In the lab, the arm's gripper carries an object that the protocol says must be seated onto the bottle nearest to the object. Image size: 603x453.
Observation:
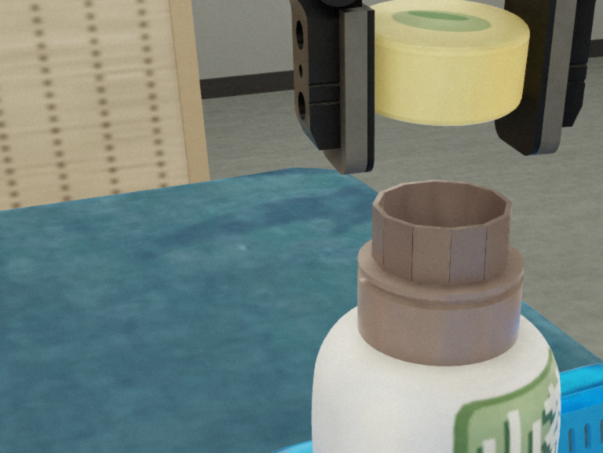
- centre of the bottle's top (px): [442, 203]
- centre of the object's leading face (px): [434, 95]
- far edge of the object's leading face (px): [436, 66]
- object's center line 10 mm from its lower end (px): [438, 54]
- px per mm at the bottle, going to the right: 4.1
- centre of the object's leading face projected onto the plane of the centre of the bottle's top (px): [431, 204]
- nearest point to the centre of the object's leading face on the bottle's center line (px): [446, 93]
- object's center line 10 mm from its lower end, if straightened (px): [436, 53]
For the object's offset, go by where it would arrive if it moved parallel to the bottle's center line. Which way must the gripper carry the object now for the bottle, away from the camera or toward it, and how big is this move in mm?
Away from the camera, 1.3 mm.
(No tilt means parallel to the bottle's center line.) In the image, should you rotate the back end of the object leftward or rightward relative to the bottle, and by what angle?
Leftward, 3°
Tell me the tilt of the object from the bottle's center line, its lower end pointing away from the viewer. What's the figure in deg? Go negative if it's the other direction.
+6
